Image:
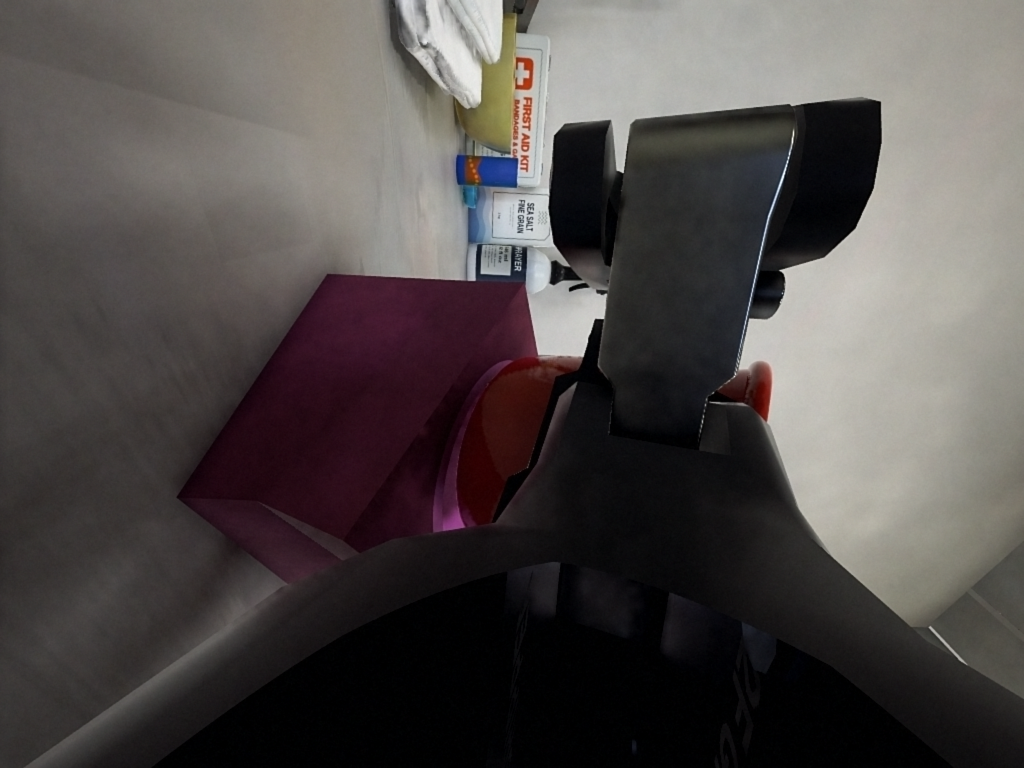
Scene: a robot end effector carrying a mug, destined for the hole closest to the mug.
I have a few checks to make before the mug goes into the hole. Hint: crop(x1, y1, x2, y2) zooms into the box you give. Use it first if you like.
crop(300, 270, 730, 700)
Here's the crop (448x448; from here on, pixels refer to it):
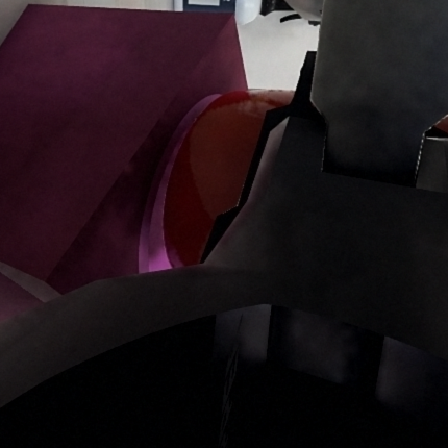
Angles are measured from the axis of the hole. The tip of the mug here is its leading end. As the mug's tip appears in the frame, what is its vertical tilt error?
Tip tilted up
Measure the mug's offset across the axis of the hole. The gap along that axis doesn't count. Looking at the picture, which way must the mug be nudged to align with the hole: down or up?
Down
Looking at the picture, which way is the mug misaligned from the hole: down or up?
Up
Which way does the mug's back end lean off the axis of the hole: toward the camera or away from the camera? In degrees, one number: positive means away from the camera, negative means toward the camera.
-7.5
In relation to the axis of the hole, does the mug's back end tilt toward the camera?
yes
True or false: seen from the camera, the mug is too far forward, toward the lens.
True
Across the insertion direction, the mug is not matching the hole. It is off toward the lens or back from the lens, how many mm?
Toward the lens, 7 mm.
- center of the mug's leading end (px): [223, 185]
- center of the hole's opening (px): [205, 201]
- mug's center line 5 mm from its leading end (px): [233, 188]
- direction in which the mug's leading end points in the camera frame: [-0.84, -0.14, 0.52]
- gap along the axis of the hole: 9 mm
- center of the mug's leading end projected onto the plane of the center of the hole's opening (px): [203, 180]
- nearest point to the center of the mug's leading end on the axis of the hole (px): [224, 206]
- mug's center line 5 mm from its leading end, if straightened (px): [234, 187]
